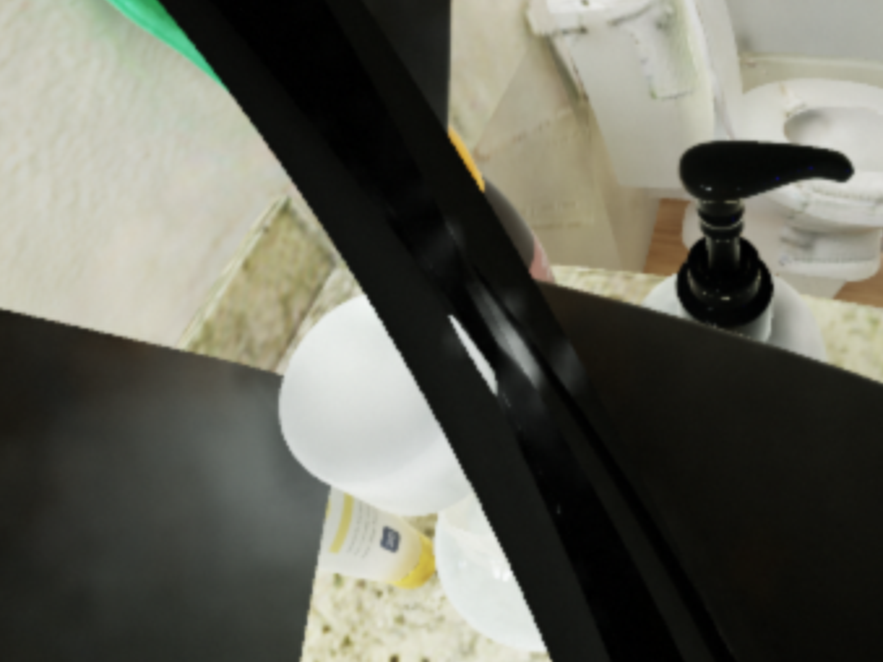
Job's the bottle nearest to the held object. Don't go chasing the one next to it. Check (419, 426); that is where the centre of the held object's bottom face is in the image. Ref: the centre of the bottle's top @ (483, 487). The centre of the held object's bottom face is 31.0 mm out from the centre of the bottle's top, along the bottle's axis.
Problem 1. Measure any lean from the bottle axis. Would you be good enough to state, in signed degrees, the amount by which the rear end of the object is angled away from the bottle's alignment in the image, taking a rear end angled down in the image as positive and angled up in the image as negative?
+7°
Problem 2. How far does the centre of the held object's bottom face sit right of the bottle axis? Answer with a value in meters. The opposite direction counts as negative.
0.0004
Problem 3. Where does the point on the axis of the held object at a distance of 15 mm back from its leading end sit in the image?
(376, 389)
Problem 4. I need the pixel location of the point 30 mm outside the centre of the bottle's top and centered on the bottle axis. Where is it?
(420, 426)
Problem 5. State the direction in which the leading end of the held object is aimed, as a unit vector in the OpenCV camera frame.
[0.47, 0.41, 0.78]
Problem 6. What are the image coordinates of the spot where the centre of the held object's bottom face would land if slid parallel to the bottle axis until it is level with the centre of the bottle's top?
(485, 489)
